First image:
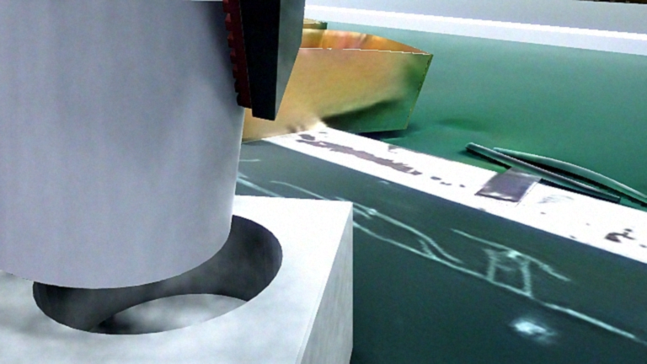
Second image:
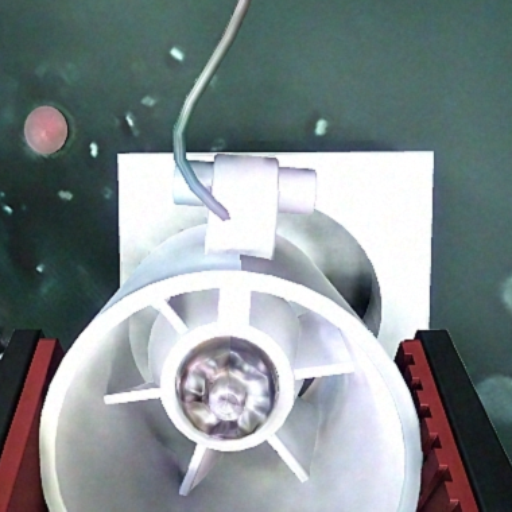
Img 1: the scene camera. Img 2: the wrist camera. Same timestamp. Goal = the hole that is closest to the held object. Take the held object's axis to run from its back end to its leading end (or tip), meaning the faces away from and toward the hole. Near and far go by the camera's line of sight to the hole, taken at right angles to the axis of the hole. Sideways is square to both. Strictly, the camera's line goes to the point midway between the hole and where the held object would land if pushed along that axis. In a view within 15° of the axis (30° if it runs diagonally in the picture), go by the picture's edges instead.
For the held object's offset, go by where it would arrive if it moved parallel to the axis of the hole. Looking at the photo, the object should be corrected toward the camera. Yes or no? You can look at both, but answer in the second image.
Yes
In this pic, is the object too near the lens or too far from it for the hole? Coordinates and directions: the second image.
Too far
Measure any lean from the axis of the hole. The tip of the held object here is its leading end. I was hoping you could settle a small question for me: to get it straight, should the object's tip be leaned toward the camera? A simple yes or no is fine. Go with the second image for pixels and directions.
Yes
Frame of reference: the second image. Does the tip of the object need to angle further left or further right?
Further right
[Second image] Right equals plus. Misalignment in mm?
-8 mm
